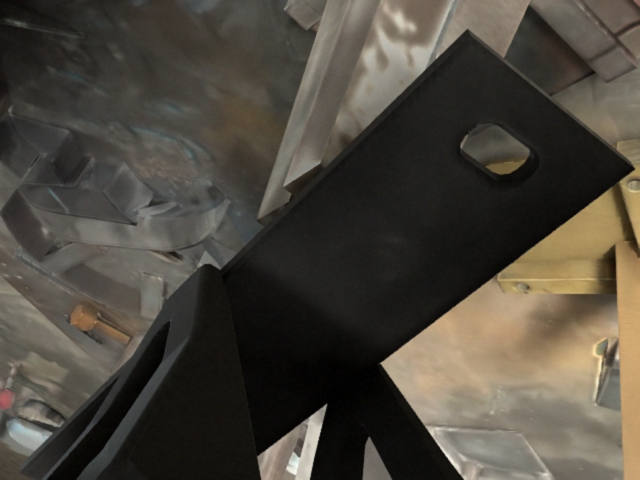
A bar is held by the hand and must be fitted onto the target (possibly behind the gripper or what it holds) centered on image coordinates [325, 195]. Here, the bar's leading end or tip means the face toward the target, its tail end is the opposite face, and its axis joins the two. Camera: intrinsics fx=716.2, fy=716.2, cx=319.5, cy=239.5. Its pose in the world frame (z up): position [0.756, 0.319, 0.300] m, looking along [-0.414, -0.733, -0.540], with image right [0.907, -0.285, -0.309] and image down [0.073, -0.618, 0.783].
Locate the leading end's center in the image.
(273, 335)
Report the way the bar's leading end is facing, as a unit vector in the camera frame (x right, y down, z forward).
[-0.02, -0.63, 0.78]
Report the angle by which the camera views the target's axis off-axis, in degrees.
54
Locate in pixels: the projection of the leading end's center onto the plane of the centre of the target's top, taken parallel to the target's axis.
(326, 203)
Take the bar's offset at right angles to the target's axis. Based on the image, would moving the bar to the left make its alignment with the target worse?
No
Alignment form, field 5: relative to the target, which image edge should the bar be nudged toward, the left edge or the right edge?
Left edge
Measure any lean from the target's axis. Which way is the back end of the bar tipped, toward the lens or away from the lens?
Toward the lens
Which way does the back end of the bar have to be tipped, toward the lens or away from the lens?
Away from the lens
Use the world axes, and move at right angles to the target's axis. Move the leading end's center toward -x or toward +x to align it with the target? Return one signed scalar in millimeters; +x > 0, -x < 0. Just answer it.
0
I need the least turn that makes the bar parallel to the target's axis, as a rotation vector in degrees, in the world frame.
[11, -23, 0]
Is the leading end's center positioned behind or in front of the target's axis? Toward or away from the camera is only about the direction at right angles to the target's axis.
behind
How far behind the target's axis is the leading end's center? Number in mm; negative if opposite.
3
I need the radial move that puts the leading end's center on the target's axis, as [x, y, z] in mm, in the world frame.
[0.5, 3.1, 0.0]
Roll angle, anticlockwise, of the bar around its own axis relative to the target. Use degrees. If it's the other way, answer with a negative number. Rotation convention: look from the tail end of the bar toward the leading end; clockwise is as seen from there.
0
